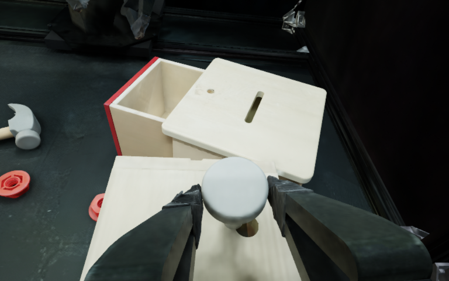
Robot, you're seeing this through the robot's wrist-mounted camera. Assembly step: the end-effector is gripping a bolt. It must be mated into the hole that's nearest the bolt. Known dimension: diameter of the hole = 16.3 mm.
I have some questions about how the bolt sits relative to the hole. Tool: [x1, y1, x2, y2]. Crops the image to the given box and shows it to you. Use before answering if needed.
[190, 150, 290, 250]
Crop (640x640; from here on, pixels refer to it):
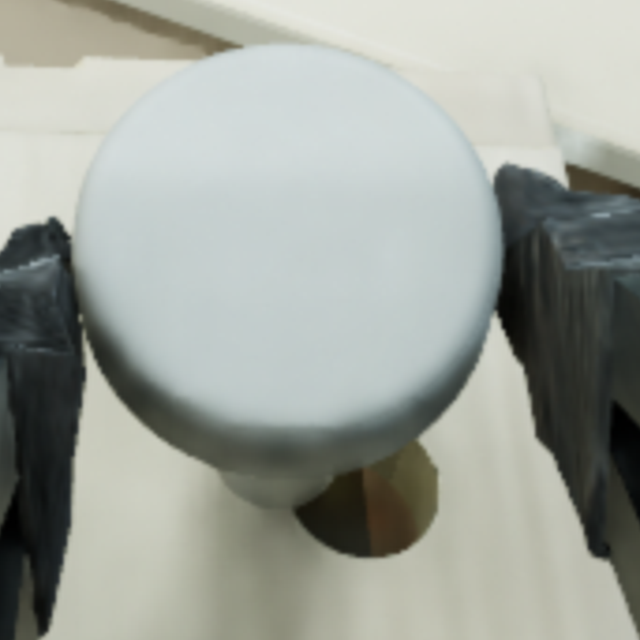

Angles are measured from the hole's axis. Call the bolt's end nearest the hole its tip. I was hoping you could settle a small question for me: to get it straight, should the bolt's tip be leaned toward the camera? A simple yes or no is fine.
Yes

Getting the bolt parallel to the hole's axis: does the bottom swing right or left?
left

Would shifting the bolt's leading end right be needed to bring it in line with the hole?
yes

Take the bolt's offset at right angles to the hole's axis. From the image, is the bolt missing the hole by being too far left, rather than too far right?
Yes

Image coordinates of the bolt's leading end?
[276, 443]

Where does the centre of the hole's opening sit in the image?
[362, 482]

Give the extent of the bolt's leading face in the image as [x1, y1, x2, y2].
[210, 378, 343, 510]

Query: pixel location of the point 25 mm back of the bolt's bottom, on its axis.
[280, 360]

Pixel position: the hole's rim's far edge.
[382, 416]

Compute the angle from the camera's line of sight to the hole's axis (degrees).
29

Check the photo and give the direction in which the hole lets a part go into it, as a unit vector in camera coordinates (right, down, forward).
[-0.11, 0.69, 0.72]

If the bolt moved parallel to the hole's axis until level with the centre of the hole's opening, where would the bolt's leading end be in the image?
[272, 458]
